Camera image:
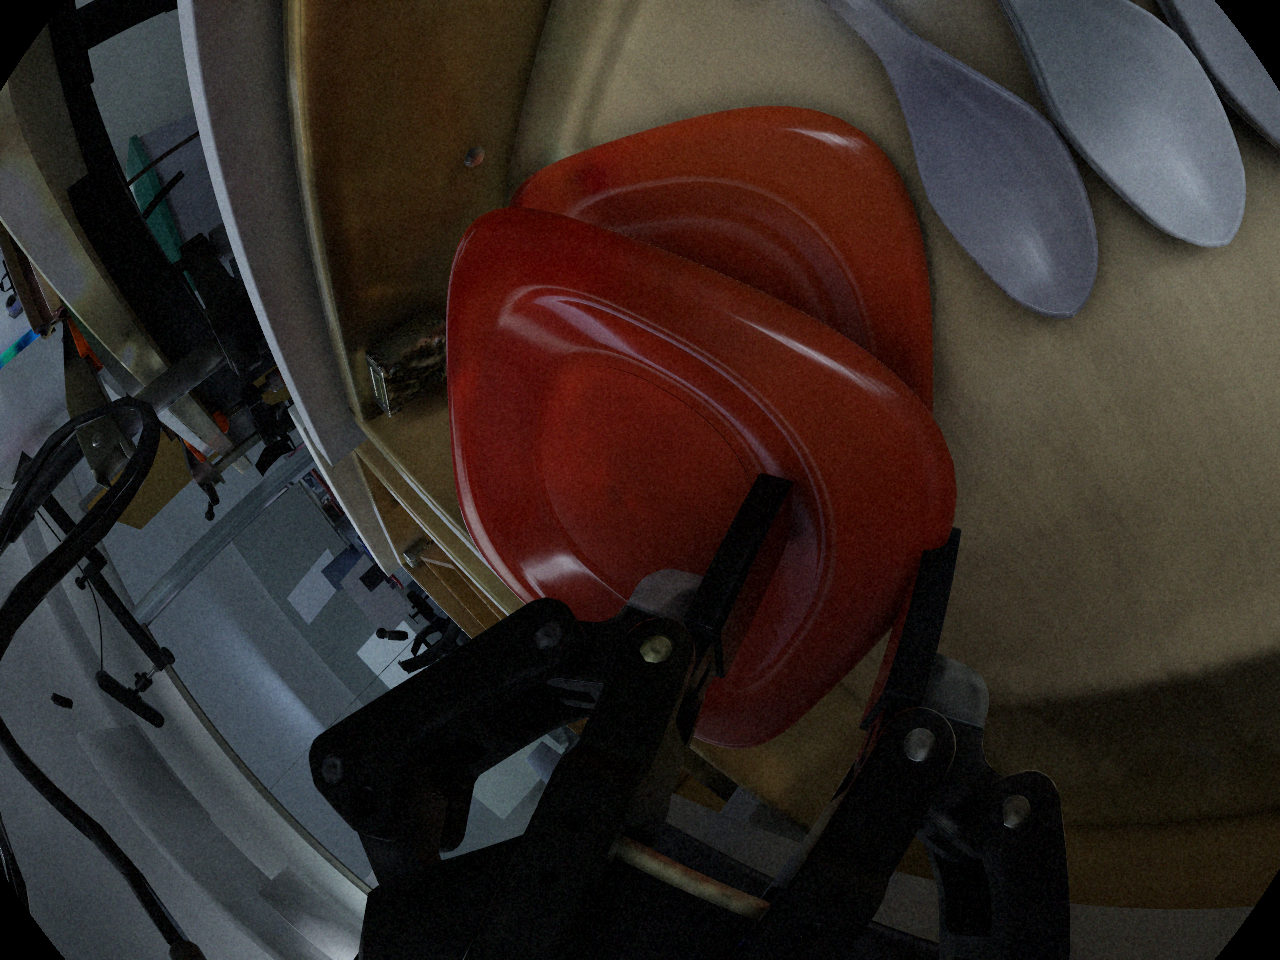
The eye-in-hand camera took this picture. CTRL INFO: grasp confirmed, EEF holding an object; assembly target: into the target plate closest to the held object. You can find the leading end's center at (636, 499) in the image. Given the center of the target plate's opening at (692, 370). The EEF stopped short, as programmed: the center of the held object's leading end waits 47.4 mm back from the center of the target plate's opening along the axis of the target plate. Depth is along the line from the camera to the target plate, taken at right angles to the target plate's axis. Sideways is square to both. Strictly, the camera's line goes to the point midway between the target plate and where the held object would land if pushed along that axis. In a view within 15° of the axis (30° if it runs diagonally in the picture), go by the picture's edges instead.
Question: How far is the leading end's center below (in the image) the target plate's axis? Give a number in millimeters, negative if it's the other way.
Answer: 16.7
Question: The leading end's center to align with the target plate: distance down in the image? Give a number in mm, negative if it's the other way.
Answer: -16.7
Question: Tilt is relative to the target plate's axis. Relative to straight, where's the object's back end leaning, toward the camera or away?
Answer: It's leaning toward the camera.
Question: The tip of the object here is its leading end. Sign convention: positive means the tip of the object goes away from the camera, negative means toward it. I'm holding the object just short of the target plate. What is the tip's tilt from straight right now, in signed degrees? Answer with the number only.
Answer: 11.4
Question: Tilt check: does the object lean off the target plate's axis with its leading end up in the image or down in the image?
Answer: down
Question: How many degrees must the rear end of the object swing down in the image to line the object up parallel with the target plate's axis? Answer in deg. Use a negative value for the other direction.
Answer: 8.3
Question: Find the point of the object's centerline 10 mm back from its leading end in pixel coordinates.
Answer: (614, 516)
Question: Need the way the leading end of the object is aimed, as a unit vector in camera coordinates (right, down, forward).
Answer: [0.62, -0.44, 0.65]
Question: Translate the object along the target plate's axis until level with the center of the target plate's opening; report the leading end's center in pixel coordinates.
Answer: (720, 410)
